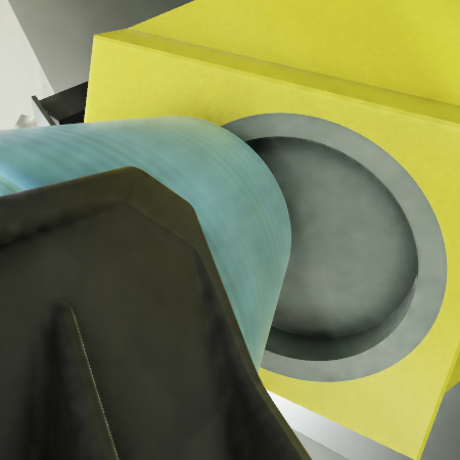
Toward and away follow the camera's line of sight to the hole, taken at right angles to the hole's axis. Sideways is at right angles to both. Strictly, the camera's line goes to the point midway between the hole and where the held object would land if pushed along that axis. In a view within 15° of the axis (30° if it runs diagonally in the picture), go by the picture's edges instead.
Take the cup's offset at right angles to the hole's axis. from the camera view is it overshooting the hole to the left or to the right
to the left

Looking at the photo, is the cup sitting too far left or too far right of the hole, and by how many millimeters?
Too far left, 24.0 mm

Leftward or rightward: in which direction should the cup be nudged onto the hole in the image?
Rightward

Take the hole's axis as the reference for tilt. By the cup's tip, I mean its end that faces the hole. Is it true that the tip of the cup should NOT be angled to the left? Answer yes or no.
no
